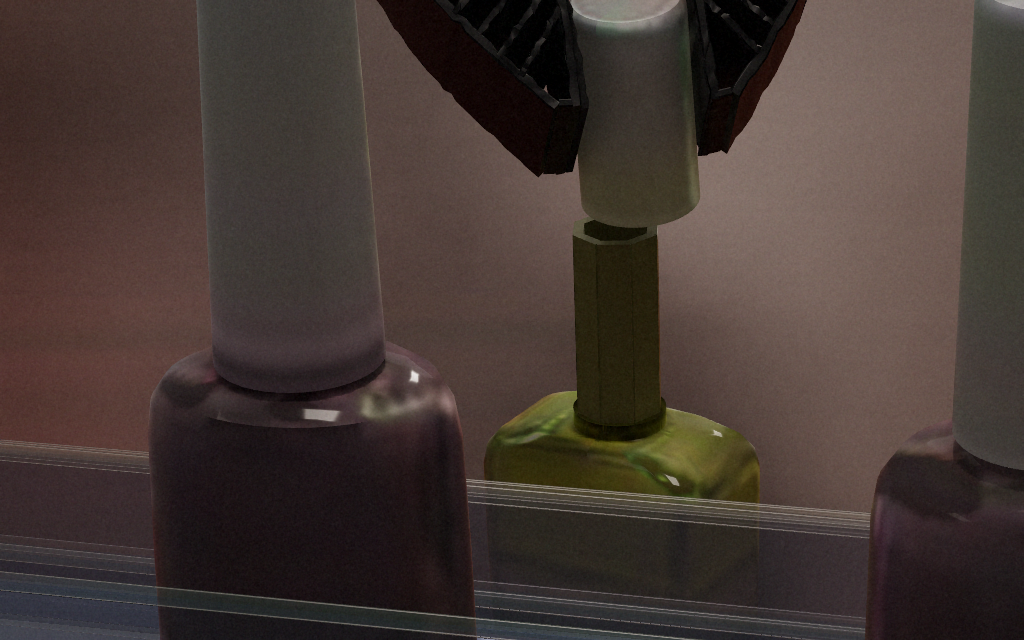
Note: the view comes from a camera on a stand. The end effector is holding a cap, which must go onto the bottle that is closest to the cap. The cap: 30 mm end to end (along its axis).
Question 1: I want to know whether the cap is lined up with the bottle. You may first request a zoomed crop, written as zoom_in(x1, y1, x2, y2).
zoom_in(440, 0, 840, 400)
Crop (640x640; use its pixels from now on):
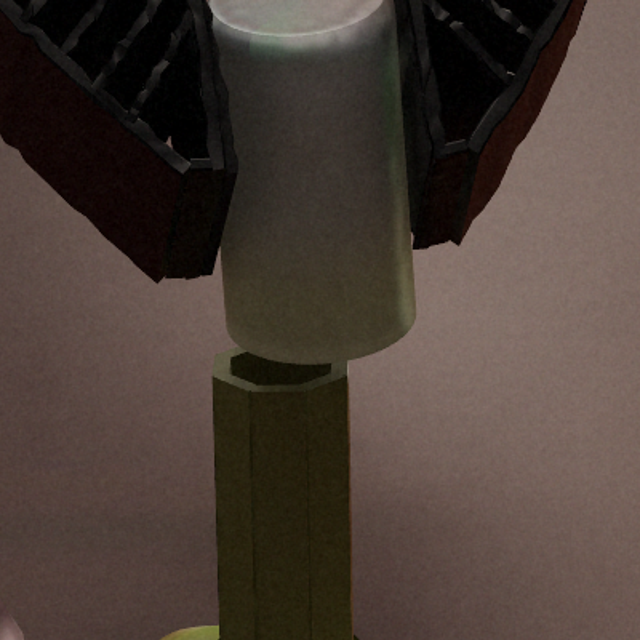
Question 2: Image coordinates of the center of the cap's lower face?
(321, 317)
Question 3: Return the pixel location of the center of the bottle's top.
(281, 365)
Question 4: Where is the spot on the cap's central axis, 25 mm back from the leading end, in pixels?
(301, 52)
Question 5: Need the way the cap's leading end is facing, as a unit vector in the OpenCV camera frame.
[0.08, 0.86, 0.51]
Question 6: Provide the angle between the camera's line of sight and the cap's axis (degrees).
61 degrees
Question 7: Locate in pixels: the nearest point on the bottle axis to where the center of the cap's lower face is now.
(280, 319)
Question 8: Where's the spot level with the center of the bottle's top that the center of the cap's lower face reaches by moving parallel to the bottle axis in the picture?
(321, 363)
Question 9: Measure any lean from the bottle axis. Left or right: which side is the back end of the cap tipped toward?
Left
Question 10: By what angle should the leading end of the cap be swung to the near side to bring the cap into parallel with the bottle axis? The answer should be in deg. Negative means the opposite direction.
7
